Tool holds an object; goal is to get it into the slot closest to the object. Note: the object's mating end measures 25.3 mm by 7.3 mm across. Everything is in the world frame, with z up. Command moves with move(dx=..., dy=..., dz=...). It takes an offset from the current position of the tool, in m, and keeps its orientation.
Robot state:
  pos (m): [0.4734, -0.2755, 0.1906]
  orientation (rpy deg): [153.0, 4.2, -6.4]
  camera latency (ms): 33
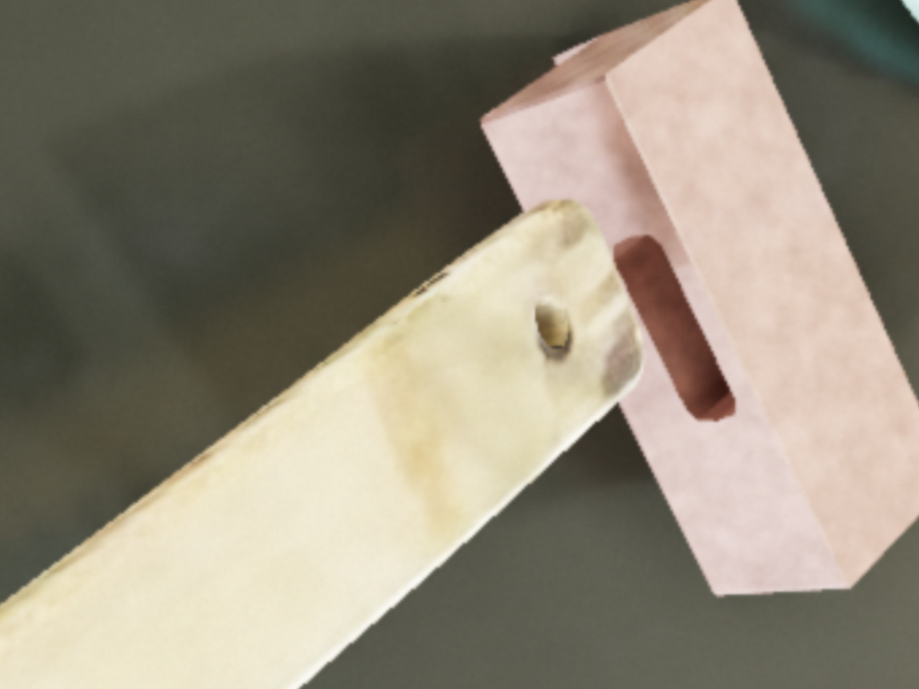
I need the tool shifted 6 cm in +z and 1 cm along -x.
move(dx=-0.0100, dy=0.0000, dz=0.0600)
